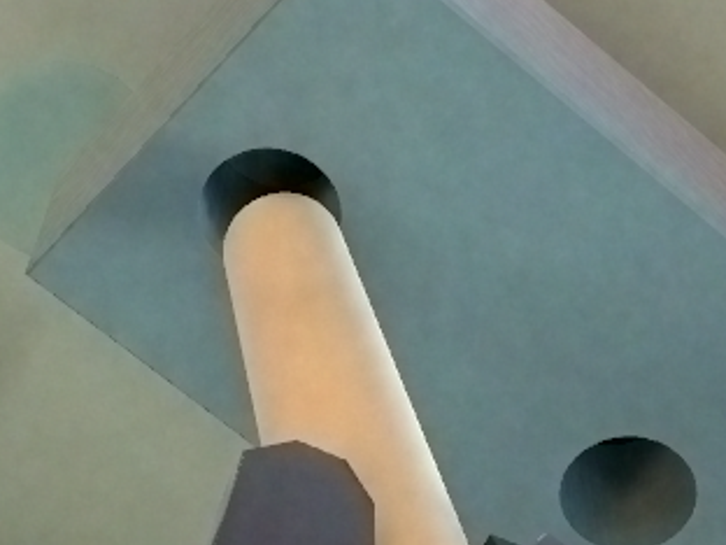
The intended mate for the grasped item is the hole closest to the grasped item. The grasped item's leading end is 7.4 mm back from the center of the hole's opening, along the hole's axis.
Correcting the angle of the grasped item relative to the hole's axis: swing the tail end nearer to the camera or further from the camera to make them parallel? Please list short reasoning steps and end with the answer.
Leading end at [282, 249]
50 mm back along its center line: [328, 390]
If it were straight, that would be at [257, 473]
The difference has a component of 83.9 px nearer to the camera
At about 8.32 px/mm, that's 83.9 / 8.32 = 10.1 mm
Its tail end leans asin(10.1 / 50) = 12° that way, so its leading end points further from the camera
Answer: further
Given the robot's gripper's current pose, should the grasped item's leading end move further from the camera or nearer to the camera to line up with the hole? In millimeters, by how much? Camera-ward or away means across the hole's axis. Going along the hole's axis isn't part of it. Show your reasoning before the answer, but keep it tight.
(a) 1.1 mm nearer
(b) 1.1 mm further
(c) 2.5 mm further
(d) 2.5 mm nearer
Leading end at [282, 249], hole at [269, 213]
Gap along the axis ≈ 7.4 mm
Pushed straight in, it lands at [285, 222]
Its miss has a component of 7.7 px further from the camera
Scale that way ≈ 7.0 px/mm
Offset = 7.7 / 7.0 = 1.1 mm
Answer: a
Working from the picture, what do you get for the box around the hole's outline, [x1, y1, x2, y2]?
[198, 147, 341, 276]
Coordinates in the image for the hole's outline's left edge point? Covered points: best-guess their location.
[198, 204]
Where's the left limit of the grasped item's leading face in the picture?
[223, 244]
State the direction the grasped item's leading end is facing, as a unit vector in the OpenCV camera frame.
[-0.09, -0.22, 0.97]
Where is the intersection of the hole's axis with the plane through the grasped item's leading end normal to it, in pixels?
[266, 239]
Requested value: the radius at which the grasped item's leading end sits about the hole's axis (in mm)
2.5 mm
